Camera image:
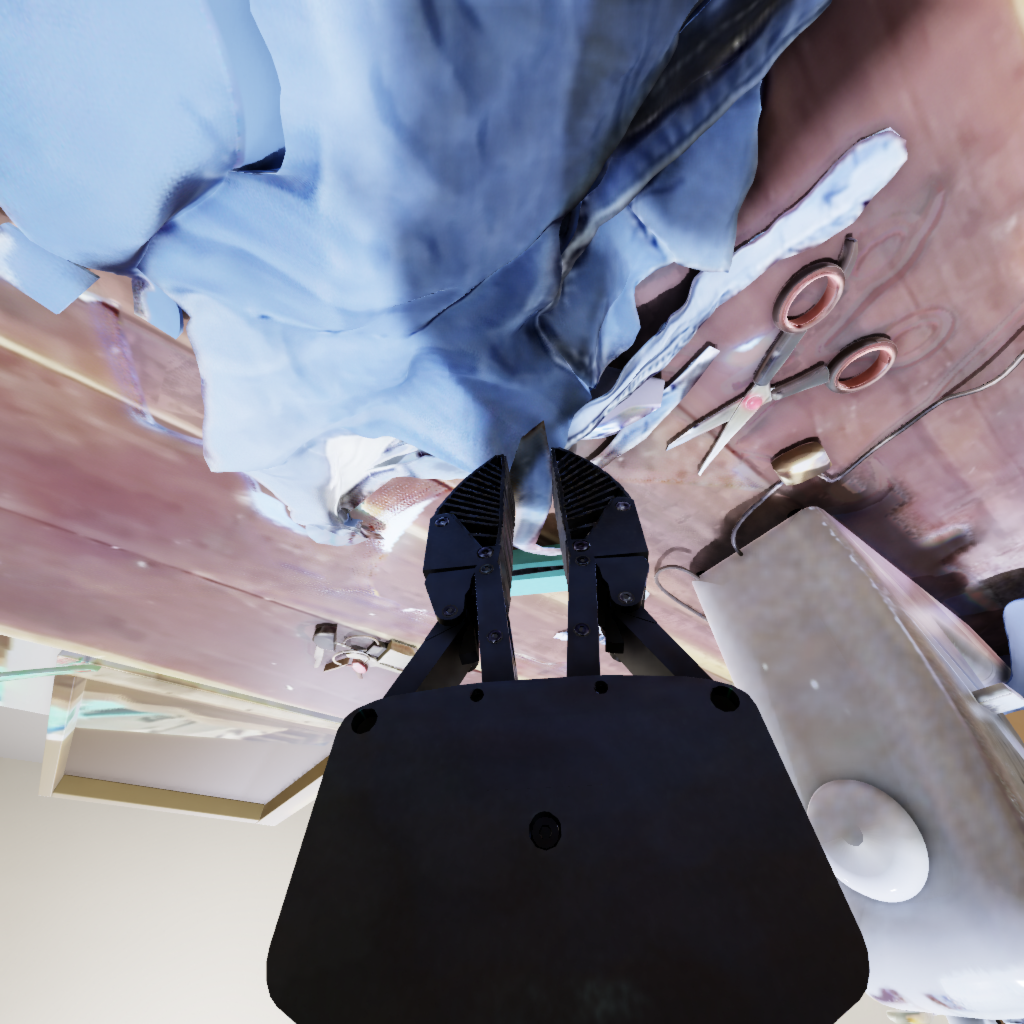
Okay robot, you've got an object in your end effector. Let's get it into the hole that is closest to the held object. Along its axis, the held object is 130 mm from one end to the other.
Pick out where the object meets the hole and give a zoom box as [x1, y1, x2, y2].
[400, 390, 640, 630]
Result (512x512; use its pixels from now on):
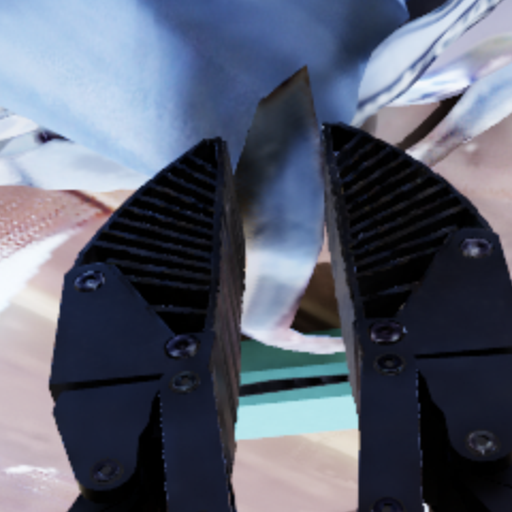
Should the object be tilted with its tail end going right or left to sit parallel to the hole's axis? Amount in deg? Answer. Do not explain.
Left, 1°
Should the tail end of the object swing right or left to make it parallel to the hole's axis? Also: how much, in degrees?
Left, 1°
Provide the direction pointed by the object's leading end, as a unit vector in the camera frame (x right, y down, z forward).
[0.15, 0.47, 0.87]
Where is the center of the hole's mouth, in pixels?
[286, 384]
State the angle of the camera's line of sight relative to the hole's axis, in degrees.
23°
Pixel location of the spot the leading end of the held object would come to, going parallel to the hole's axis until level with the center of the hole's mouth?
[341, 397]
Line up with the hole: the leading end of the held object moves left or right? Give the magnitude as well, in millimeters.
Left, 17 mm
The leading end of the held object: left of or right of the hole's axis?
Right
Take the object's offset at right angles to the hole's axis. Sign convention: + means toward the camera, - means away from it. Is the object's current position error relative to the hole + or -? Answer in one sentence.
The error is +.
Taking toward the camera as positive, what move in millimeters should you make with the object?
-10 mm
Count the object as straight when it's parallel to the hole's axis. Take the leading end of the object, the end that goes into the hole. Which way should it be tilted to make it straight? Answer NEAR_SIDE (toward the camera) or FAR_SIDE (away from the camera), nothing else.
NEAR_SIDE
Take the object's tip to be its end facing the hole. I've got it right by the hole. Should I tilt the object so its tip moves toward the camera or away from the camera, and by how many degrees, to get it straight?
Tip toward the camera, 2°
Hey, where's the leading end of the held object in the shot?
[332, 351]
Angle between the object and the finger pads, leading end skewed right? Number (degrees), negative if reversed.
2
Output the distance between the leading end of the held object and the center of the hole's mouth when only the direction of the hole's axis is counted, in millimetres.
38 mm
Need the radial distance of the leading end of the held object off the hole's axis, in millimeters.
19 mm
